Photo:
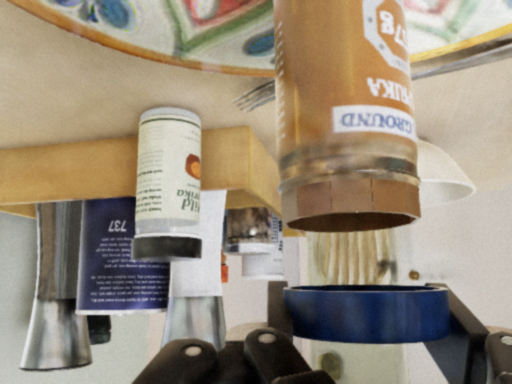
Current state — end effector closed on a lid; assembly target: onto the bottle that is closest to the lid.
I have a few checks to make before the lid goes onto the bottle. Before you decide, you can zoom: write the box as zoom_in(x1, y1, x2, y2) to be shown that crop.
zoom_in(222, 94, 512, 384)
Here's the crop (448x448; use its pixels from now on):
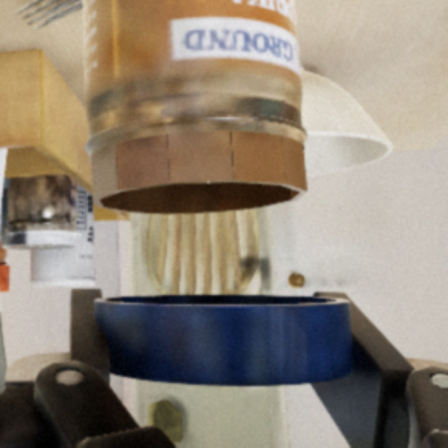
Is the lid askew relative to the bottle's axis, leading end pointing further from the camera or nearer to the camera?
Nearer
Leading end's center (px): [217, 299]
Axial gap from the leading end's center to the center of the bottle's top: 20.5 mm
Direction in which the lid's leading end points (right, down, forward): [-0.01, -0.99, 0.16]
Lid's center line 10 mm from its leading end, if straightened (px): [220, 349]
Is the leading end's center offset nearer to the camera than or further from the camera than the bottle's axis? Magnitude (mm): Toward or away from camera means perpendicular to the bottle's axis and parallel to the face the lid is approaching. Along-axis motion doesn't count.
Hard to tell from this view: somewhere between 5.0 mm nearer and 6.0 mm further. I'd look again from closer, or from another side.
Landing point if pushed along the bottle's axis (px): [211, 200]
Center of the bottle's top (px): [196, 201]
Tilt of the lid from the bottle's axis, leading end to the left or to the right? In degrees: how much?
Right, 1°
